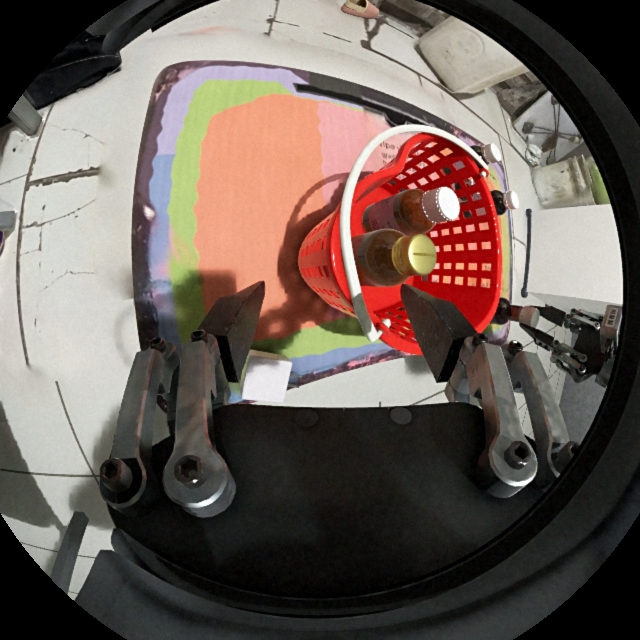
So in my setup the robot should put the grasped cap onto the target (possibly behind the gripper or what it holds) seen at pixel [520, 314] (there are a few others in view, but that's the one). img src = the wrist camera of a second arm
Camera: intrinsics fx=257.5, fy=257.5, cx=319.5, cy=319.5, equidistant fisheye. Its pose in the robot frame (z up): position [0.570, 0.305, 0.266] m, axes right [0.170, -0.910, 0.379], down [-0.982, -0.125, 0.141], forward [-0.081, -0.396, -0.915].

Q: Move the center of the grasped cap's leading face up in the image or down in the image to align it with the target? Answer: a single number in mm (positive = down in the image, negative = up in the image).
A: -1.7
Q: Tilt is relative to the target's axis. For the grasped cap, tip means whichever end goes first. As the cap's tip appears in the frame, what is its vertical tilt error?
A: Tip tilted up
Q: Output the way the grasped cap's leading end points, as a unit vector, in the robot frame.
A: [0.15, -0.05, -0.99]
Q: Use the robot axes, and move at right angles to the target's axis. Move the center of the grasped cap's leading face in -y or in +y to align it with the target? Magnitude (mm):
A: Hard to tell from this view: probably between 12.0 mm -y and 5.0 mm +y. I'd look again from closer, or from another side.
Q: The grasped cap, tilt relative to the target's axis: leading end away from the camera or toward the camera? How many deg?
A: Away, 4 deg
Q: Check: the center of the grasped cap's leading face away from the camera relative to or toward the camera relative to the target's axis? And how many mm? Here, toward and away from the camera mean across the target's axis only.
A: Unclear from this view: probably between 5.0 mm toward and 13.0 mm away. I'd look again from closer, or from another side.
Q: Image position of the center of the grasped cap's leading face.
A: [523, 315]
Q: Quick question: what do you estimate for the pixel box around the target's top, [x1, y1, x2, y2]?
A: [517, 305, 523, 322]
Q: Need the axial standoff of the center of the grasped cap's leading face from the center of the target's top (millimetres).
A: 5.9 mm
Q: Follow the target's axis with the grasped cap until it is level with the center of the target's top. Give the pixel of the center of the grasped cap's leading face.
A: [520, 315]
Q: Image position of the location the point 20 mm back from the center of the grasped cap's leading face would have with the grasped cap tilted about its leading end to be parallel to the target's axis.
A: [535, 317]
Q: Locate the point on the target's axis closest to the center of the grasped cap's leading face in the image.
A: [524, 314]
